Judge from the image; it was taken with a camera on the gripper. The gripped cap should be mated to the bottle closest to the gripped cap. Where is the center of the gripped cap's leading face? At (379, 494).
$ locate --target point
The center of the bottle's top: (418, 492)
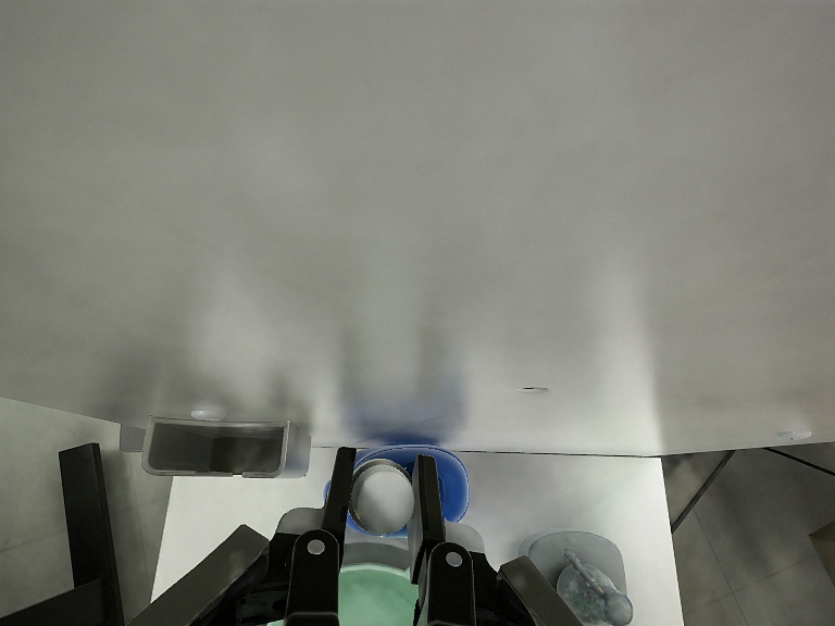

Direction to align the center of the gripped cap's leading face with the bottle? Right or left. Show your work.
Leading end at (379, 494), bottle at (418, 492)
Gap along the axis ≈ 2.7 mm
Pushed straight on, it lands at (379, 494)
Its miss has a component of 39.5 px left
Scale that way ≈ 2.66 px/mm
Offset = 39.5 / 2.66 = 14.8 mm
Answer: Right

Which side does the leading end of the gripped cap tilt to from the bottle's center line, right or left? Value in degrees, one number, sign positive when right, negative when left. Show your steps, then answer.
Leading end at (379, 494)
20 mm back along its center line: (384, 499)
If it were straight, that would be at (380, 495)
The difference has a component of 3.7 px right
At about 3.04 px/mm, that's 3.7 / 3.04 = 1.2 mm
Its back end leans asin(1.2 / 20) = 3° that way, so its leading end points left
Answer: -3

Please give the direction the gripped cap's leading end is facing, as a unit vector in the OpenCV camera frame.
[-0.16, 0.27, 0.95]
